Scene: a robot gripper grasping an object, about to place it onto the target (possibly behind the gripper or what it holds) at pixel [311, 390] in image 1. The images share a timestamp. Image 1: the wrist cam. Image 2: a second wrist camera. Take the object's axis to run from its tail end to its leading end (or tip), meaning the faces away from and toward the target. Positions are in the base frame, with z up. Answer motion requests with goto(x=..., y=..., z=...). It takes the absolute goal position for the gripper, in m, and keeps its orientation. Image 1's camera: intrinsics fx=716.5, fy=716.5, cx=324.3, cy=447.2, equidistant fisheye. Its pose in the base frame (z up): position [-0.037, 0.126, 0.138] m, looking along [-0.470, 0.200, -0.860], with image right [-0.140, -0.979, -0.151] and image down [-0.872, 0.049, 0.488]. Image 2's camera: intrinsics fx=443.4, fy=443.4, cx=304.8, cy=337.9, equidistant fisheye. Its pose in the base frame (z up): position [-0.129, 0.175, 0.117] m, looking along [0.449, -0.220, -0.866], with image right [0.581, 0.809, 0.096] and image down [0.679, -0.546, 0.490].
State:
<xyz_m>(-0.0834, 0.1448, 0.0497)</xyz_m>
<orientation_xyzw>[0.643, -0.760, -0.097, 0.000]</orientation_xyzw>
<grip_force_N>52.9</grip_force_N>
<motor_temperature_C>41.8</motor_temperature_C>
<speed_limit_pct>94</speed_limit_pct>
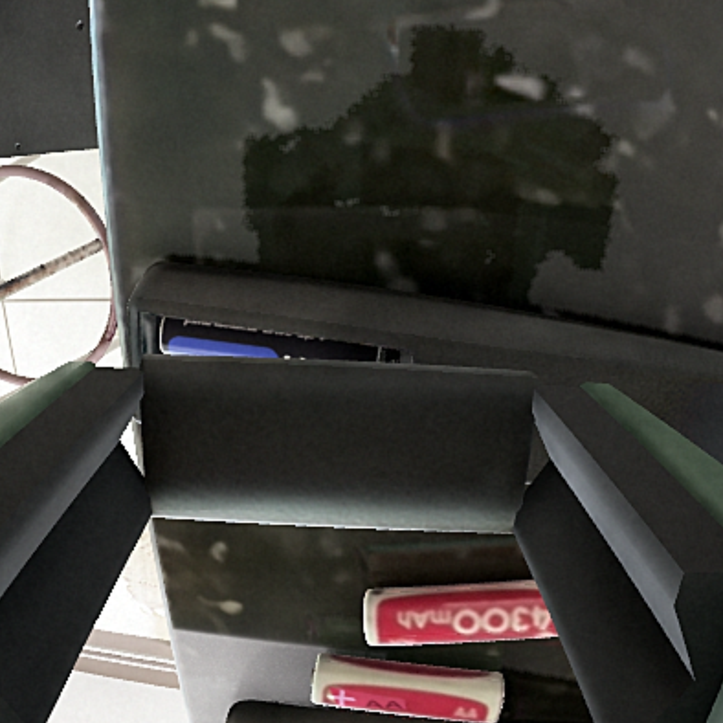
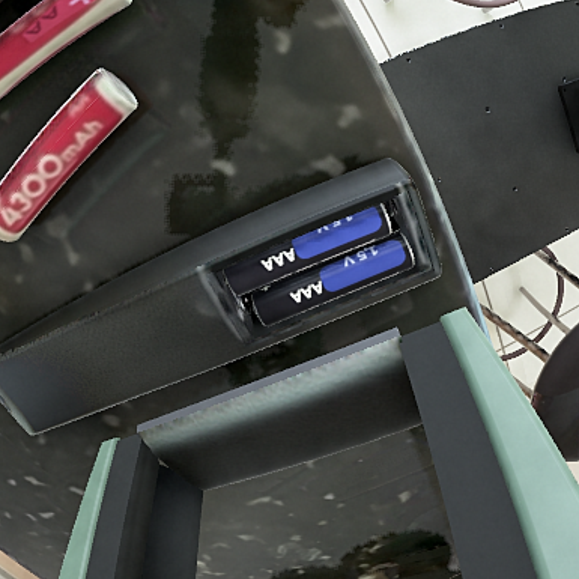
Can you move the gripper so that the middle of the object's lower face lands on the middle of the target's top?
goto(x=-0.0911, y=0.1558, z=0.0134)
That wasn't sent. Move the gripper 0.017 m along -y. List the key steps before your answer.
Now at (-0.0834, 0.1448, 0.0497)
Move by (0.0000, -0.0170, 0.0000)
x: -0.0834 + 0.0000 = -0.0834
y: 0.1448 - 0.0170 = 0.1278
z: 0.0497 + 0.0000 = 0.0497
Final answer: goto(x=-0.0834, y=0.1278, z=0.0497)
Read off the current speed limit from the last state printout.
94%
